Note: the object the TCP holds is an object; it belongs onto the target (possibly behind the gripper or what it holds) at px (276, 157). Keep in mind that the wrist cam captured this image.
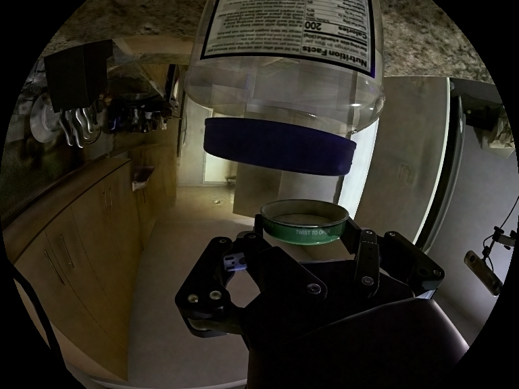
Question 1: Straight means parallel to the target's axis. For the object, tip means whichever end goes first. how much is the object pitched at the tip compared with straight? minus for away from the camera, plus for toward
-6°
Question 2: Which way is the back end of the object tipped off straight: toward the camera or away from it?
The back end is tipped toward the camera.
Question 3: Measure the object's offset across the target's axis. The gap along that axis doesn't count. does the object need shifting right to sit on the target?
no
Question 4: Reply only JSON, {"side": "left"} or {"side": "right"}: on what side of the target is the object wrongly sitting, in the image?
{"side": "right"}
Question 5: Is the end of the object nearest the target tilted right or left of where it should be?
left
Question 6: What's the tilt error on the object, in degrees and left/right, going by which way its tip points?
10° left
